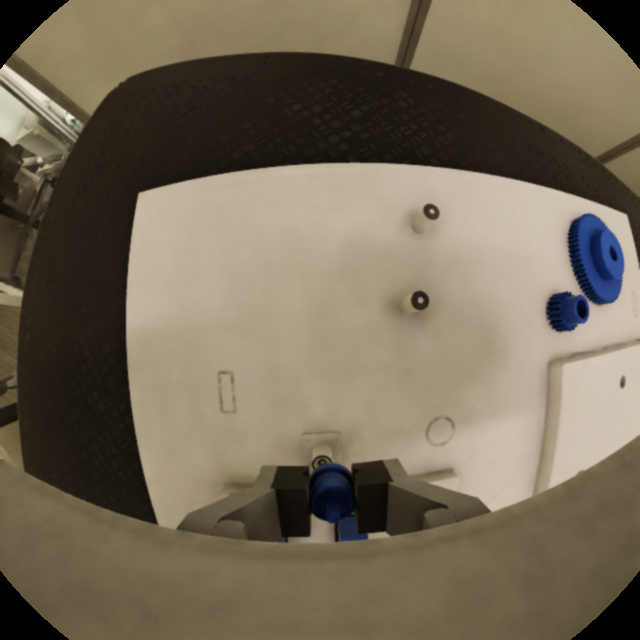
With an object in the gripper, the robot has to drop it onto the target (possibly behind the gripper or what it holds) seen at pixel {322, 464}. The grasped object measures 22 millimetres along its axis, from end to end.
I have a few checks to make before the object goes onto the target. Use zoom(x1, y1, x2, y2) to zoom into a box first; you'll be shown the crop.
zoom(290, 420, 400, 530)
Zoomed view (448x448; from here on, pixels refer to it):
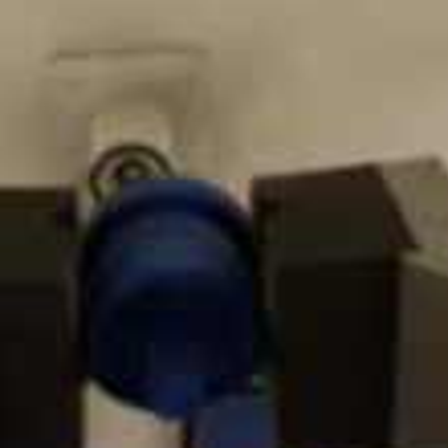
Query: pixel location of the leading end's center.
(167, 249)
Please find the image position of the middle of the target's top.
(131, 183)
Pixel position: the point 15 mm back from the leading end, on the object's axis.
(173, 347)
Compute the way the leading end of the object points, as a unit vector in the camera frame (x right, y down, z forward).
[0.01, 0.06, 1.00]
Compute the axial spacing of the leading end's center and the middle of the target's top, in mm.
20.2
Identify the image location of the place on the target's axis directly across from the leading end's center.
(131, 283)
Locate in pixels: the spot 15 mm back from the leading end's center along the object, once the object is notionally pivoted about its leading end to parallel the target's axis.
(173, 346)
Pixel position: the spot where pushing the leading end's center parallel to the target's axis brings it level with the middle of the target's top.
(161, 153)
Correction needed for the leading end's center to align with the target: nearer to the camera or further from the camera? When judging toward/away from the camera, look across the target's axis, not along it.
Further
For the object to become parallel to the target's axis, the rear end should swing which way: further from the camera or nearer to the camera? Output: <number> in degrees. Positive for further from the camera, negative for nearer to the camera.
0
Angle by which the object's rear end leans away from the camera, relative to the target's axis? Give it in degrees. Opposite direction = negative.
0
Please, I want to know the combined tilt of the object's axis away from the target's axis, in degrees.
0
